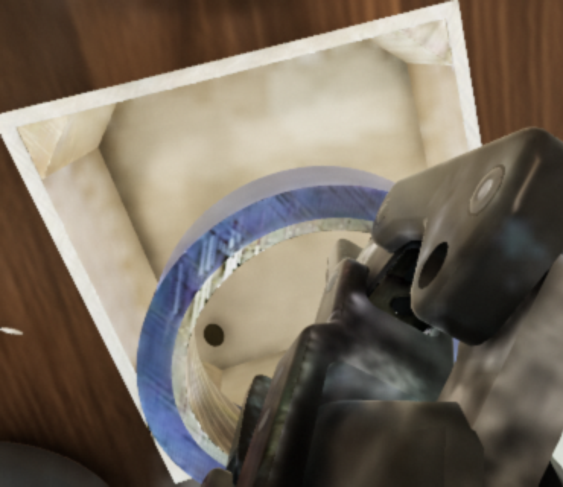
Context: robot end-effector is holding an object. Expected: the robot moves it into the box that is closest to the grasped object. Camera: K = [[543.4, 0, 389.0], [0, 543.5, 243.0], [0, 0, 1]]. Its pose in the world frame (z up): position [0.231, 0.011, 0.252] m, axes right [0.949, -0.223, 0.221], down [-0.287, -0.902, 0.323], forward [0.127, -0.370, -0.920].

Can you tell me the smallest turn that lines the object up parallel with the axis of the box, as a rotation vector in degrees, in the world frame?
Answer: [0, -1, 0]

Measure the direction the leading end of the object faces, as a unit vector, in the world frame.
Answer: [-0.01, 0.01, -1.00]

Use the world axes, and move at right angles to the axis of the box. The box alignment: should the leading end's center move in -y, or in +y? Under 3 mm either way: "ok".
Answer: +y

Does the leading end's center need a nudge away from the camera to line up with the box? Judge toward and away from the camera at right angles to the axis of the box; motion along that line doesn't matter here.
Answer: No

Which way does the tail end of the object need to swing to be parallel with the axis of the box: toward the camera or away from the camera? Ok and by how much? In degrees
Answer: 0°

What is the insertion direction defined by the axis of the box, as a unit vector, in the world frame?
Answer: [0.00, 0.00, -1.00]

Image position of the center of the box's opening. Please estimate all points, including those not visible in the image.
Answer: [303, 263]

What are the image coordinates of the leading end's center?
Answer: [323, 323]

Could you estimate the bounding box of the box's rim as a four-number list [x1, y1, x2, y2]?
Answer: [14, 17, 506, 471]

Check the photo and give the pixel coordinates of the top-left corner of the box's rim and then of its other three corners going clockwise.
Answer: [14, 125], [446, 17], [506, 360], [182, 471]

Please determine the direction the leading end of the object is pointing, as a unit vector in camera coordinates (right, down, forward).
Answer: [-0.24, -0.32, 0.92]

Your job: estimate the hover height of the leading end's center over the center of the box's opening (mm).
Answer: 14 mm

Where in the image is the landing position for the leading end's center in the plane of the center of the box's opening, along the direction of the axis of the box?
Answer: [318, 303]
